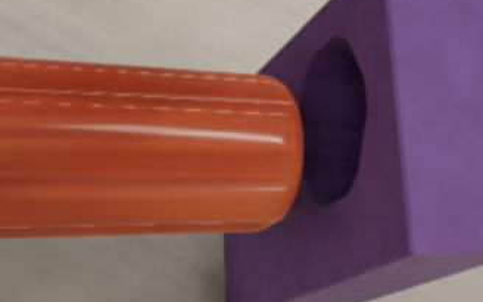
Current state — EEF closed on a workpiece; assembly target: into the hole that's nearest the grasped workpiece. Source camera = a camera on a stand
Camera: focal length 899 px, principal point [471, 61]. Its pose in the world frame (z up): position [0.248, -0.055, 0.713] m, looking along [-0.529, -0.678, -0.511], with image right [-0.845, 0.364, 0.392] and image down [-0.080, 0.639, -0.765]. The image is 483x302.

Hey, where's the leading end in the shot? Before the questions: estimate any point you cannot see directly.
[282, 153]
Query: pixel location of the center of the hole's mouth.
[329, 121]
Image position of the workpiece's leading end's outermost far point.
[259, 151]
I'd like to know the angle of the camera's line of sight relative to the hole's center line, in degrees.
67
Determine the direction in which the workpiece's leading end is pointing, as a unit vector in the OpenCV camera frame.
[0.84, 0.08, 0.54]
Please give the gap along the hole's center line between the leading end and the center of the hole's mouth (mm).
7
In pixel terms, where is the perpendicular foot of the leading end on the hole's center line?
[295, 119]
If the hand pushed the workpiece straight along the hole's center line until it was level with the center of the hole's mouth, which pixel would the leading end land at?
[315, 154]
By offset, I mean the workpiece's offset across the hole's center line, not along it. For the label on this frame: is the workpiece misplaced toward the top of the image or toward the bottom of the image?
Bottom
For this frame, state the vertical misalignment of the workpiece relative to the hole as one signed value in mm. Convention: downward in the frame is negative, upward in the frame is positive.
-6 mm
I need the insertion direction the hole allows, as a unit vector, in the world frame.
[-1.00, 0.00, 0.00]
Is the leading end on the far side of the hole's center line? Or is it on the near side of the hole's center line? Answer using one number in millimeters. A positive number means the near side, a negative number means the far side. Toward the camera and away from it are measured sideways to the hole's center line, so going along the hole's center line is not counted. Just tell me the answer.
-6
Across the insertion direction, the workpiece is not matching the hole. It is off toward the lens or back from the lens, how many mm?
Back from the lens, 6 mm.
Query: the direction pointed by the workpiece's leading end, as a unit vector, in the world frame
[-1.00, -0.01, 0.00]
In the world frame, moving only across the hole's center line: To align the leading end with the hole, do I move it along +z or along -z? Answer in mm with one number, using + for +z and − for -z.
+9
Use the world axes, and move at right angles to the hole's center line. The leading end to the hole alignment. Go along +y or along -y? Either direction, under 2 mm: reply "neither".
neither
